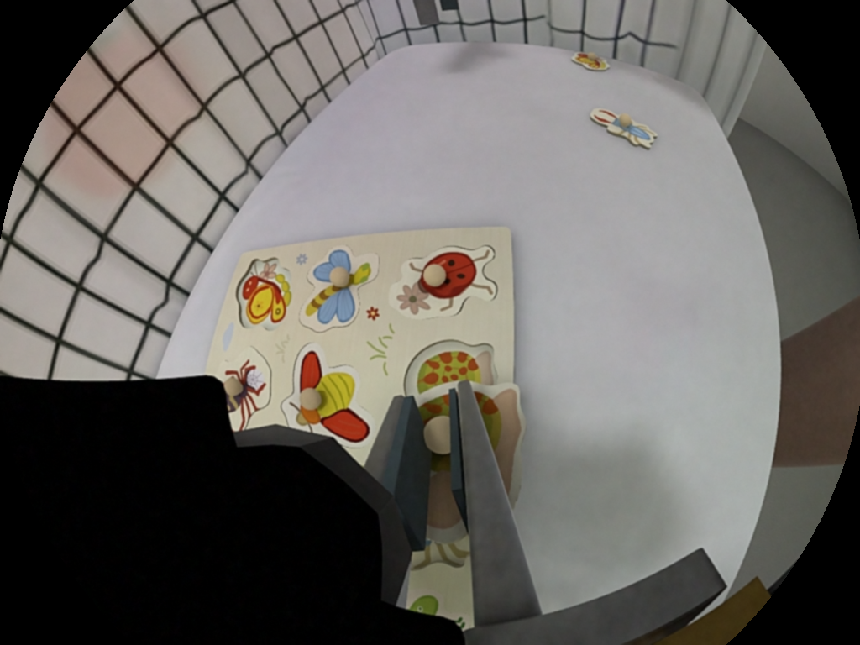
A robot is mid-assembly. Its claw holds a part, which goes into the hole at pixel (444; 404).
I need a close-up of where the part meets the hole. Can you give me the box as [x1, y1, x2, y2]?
[210, 205, 650, 645]
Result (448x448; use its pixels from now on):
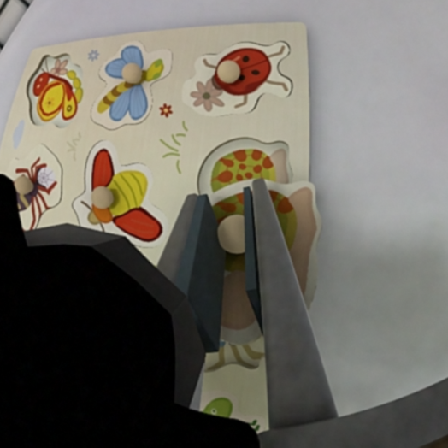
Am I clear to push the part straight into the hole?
Not yet. Swing the part's rear end 5 degrees right and 28 degrees down in the image, pivoting on its leading end. Move the part 8.3 mm left and 25.9 mm up in the image. Then slide it straight in.
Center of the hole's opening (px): (238, 203)
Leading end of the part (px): (241, 265)
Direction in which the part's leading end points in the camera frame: [0.26, 0.74, 0.62]
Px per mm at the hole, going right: 2.0
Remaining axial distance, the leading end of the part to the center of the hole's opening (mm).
Can't tell exactly when looking along the axis: roughly 39 to 55 mm. A look from the side would help.
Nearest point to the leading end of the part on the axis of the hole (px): (217, 190)
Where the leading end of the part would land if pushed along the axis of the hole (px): (256, 255)
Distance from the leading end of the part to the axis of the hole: 27.2 mm
